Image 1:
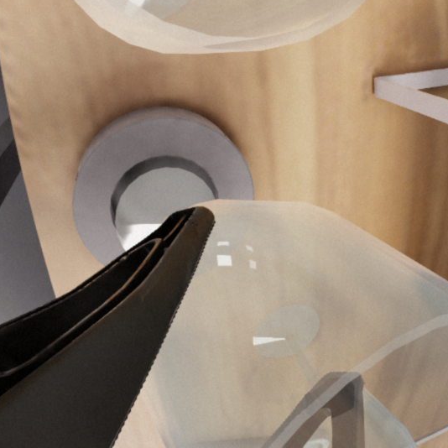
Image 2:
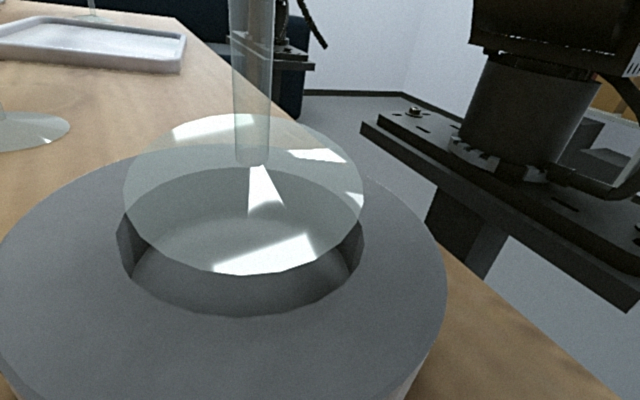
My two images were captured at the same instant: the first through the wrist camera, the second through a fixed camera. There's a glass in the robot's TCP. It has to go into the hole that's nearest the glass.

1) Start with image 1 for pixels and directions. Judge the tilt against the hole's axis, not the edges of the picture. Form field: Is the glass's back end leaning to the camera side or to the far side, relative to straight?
The back end leans 11° to the camera side.
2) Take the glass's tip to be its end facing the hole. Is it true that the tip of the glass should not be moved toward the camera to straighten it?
No
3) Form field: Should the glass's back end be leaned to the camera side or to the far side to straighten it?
The back end should be leaned 11° to the far side.
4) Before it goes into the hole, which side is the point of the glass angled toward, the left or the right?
It's angled toward the left.
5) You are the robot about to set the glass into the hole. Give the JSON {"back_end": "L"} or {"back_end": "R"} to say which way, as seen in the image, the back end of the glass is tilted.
{"back_end": "R"}
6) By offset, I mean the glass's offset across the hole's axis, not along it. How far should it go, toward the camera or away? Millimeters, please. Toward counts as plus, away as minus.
+0.8 mm
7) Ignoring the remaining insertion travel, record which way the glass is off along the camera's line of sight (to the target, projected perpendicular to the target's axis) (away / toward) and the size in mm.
Away, 0.8 mm
